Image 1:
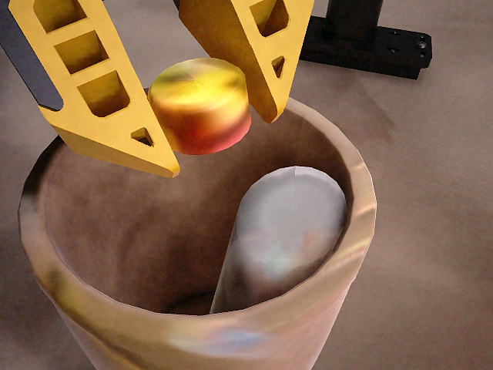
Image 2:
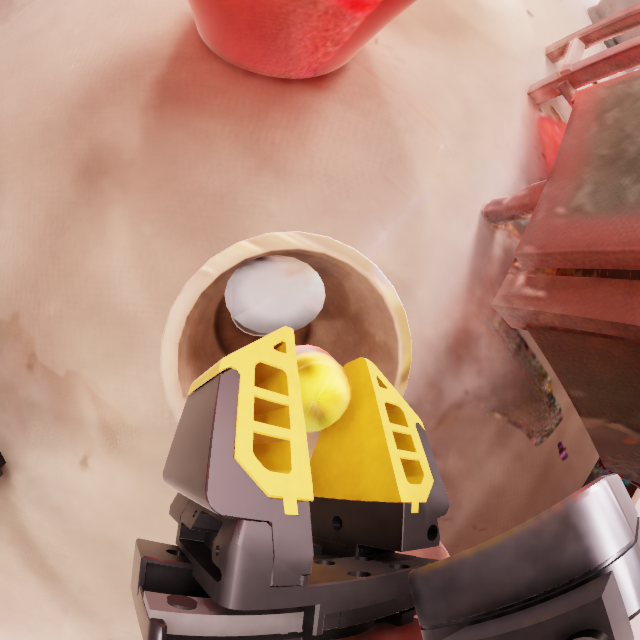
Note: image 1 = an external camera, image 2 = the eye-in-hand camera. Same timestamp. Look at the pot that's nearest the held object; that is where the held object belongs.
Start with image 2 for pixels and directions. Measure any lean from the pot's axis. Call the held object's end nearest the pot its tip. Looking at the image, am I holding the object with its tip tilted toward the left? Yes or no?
Yes
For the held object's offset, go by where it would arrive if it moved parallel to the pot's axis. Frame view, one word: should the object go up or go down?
down
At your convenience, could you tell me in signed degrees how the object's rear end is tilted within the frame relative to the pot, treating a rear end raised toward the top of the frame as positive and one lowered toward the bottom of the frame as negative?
-8°
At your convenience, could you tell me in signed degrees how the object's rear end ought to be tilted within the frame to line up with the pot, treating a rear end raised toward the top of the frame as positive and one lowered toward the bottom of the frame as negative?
+8°
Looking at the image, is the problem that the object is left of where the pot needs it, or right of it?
It's left of it.
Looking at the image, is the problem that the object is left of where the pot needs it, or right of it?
It's left of it.
